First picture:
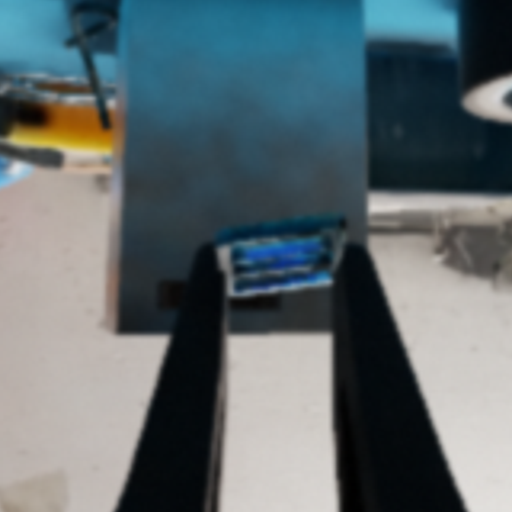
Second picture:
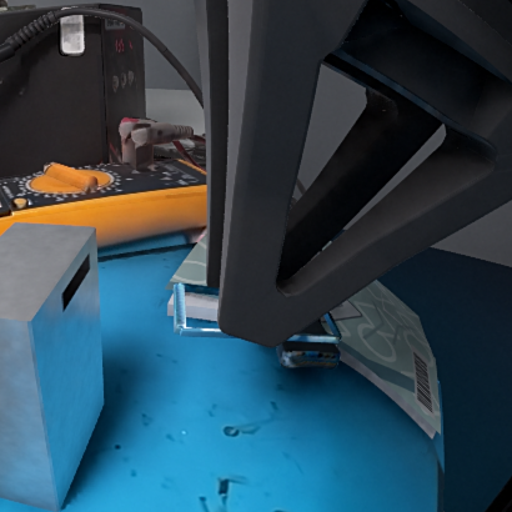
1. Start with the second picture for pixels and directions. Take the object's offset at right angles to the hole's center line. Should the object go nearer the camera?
No

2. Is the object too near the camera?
Yes

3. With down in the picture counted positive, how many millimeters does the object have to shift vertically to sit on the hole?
-3.5 mm

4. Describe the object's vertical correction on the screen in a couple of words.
Move it up

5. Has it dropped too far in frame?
Yes

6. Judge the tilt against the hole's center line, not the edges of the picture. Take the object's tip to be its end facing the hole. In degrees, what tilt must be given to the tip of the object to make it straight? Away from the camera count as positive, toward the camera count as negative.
+13°
